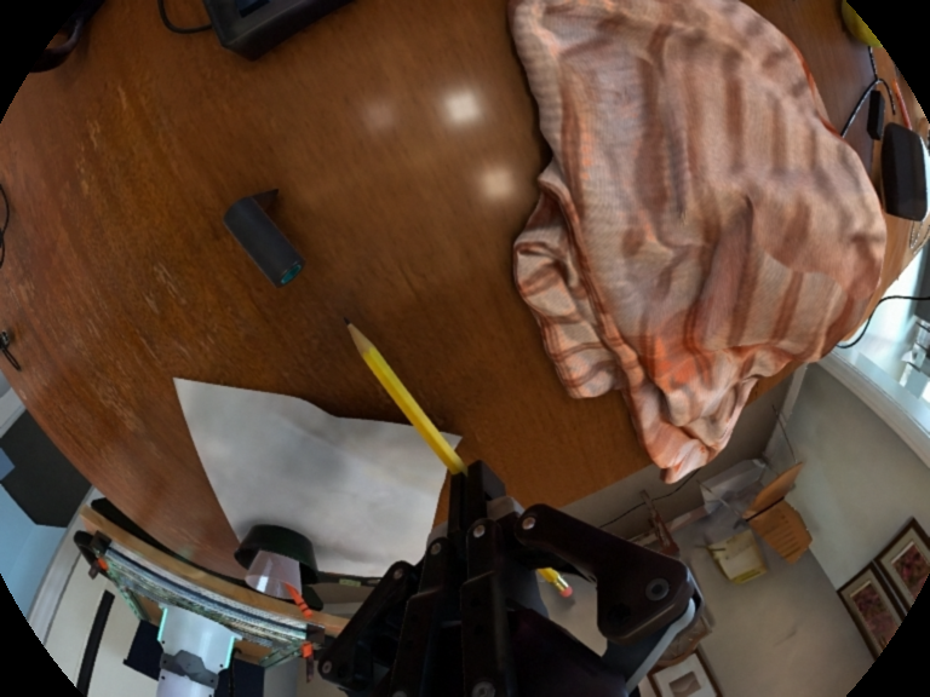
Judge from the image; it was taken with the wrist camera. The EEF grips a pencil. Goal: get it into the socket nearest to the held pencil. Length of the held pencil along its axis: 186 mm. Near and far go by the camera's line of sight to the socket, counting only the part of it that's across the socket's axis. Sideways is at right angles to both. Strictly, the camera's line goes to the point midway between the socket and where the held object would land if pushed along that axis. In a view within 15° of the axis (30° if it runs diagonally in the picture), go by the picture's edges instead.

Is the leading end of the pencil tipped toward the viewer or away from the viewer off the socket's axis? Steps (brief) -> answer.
If it were straight, the pencil would be seen about 85° from end-on
It's seen about 79° from end-on
Its back end leans 85 - 79 = 6° toward the viewer, so its leading end points away from the viewer
So: Away
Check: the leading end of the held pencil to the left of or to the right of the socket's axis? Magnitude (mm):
4.8 mm right
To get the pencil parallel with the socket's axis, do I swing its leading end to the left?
Yes
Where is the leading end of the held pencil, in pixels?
(343, 316)
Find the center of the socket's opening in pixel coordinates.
(291, 274)
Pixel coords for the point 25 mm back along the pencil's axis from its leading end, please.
(377, 363)
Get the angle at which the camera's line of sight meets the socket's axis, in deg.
75
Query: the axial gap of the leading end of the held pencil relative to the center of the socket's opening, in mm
29.3
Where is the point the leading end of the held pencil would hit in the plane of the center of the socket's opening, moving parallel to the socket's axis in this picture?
(299, 267)
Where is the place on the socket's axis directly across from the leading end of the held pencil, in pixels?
(335, 324)
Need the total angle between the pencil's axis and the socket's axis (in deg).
10
